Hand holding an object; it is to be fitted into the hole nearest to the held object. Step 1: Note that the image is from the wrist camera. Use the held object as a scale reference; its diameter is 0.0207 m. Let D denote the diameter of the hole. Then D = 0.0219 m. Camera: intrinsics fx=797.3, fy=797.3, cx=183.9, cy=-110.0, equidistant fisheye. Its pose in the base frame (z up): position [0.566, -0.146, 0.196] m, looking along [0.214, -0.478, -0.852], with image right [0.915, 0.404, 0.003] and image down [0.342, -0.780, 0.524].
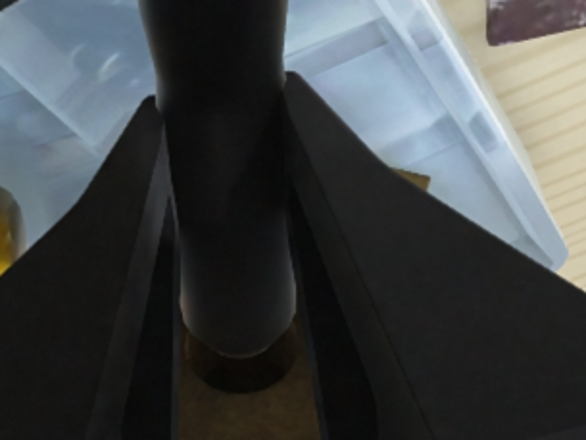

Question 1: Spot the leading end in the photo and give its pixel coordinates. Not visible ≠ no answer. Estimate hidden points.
(240, 327)
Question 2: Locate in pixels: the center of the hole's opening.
(242, 343)
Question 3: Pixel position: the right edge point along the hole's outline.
(299, 338)
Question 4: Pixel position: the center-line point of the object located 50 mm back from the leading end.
(226, 158)
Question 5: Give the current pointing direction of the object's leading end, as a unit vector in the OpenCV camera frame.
[0.09, 0.88, 0.47]
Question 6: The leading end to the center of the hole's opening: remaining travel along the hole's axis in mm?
4.2 mm
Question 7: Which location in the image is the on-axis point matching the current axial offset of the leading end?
(241, 334)
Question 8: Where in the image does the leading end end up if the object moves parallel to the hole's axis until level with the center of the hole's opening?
(241, 336)
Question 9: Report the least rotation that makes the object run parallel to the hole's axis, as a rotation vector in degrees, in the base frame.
[3, 2, 0]
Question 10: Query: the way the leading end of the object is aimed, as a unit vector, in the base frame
[0.48, -0.87, 0.06]
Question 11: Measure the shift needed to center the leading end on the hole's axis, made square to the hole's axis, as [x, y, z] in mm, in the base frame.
[0.1, 0.0, 1.6]
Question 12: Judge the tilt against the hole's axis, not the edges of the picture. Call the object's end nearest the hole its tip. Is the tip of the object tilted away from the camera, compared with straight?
No
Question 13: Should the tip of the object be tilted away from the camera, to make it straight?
Yes
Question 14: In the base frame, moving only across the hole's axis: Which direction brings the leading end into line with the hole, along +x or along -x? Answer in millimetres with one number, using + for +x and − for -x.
0.1
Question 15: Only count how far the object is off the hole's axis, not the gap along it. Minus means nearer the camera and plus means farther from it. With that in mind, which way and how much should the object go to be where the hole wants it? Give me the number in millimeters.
-1.6 mm
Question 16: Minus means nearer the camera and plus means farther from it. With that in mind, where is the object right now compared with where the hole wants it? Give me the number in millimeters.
+1.6 mm
